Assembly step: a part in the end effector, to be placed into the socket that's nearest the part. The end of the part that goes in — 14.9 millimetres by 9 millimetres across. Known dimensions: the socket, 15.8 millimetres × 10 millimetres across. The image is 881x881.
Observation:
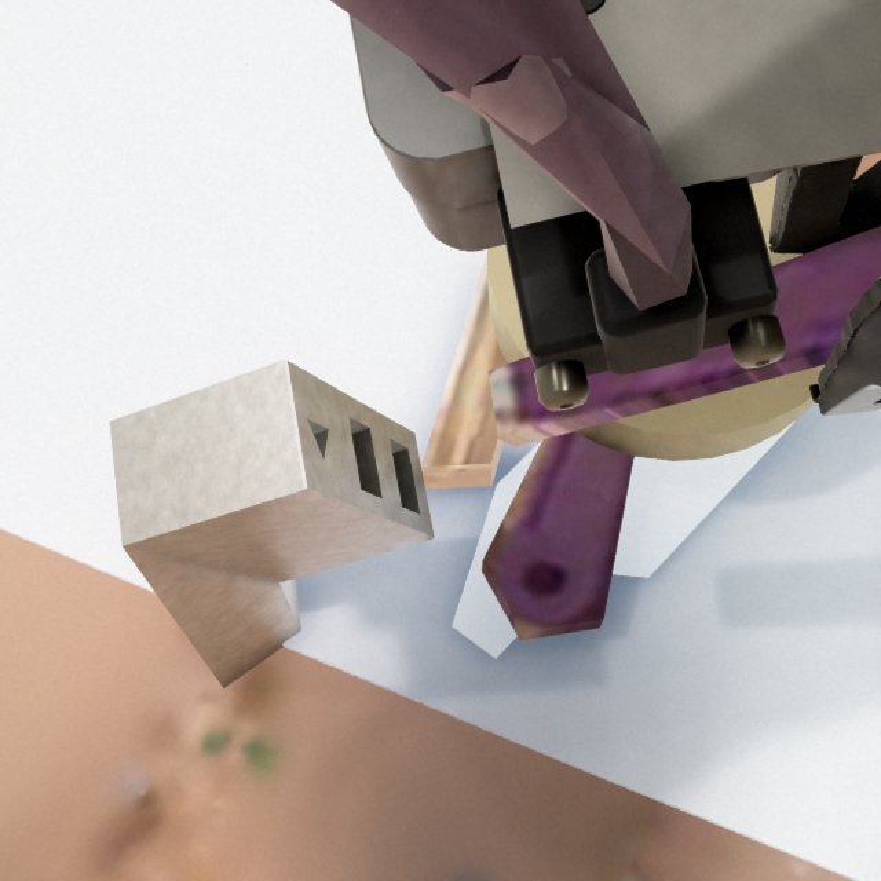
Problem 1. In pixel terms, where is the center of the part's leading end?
(500, 409)
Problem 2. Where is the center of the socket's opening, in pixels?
(365, 457)
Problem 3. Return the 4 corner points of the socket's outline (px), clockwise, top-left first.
(348, 416), (370, 427), (382, 498), (361, 489)
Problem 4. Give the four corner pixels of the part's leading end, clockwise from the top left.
(484, 372), (502, 381), (515, 446), (498, 439)
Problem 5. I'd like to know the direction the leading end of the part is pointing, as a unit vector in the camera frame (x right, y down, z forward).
[-0.88, 0.27, 0.38]
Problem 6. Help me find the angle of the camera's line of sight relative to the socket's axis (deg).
68°
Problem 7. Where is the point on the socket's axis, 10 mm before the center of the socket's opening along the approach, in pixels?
(409, 444)
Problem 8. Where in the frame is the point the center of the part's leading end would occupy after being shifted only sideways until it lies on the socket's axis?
(504, 414)
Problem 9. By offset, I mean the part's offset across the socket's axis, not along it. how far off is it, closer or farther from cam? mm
closer, 1.9 mm
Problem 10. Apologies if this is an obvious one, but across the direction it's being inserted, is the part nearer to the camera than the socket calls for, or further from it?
nearer
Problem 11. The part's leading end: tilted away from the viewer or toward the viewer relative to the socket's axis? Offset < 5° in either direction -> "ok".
ok
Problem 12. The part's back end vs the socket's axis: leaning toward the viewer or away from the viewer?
toward
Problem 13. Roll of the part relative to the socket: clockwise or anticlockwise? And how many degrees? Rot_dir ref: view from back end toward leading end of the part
anticlockwise, 3°
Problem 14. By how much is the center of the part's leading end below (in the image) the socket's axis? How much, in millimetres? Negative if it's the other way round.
-1.1
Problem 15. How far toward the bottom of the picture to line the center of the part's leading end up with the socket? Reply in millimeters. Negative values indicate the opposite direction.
1.1
